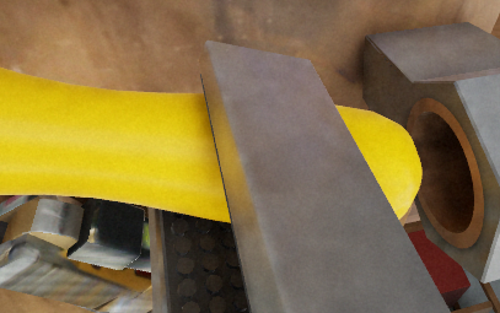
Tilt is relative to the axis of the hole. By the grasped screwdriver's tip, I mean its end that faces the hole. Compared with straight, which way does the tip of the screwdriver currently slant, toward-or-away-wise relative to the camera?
Away from the camera
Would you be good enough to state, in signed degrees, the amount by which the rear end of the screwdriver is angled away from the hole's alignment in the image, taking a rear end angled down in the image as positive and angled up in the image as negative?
-12°
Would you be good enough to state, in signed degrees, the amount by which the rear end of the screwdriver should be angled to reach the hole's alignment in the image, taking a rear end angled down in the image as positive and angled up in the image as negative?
+12°
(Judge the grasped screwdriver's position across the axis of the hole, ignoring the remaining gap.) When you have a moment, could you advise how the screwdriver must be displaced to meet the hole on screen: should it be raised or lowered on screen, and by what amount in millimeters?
Lowered, 1.4 mm
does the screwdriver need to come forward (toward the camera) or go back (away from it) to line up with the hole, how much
back, 1.5 mm
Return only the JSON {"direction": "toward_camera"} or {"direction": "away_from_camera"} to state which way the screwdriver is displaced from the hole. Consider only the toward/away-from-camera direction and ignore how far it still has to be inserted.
{"direction": "toward_camera"}
